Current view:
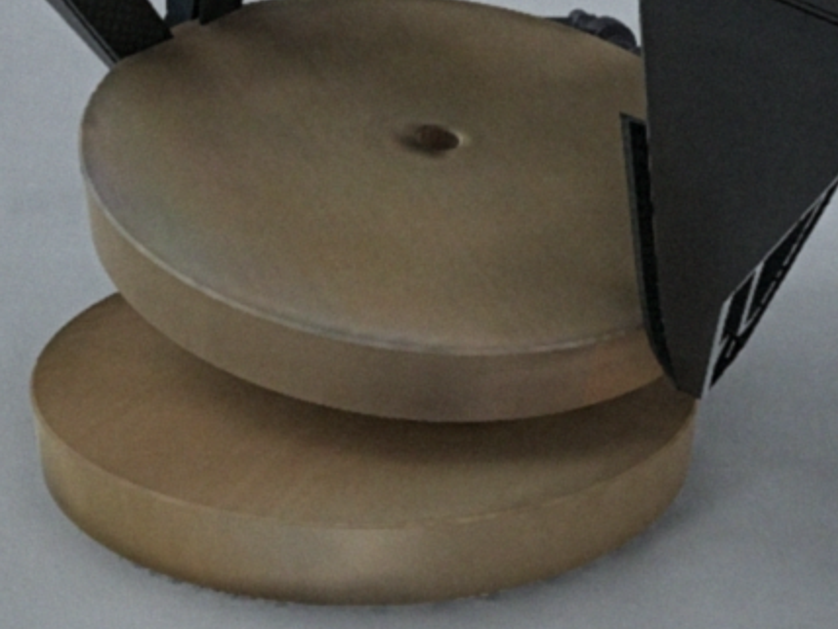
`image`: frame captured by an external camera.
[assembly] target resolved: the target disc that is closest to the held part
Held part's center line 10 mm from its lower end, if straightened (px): [434, 135]
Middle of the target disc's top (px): [383, 350]

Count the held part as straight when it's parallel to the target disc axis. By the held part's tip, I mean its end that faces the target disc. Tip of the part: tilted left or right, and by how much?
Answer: Left by 2°
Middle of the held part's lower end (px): [433, 204]
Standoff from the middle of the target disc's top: 18.8 mm
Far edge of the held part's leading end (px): [434, 57]
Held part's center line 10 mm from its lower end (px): [438, 143]

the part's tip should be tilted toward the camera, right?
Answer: yes

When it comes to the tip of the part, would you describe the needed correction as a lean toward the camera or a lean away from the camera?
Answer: Toward
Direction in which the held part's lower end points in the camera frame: [-0.18, 0.73, 0.66]
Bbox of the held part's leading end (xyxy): [88, 54, 739, 423]

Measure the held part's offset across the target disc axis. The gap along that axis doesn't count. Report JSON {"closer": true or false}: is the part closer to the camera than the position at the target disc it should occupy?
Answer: {"closer": false}

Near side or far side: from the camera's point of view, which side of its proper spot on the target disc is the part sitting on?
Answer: Far side
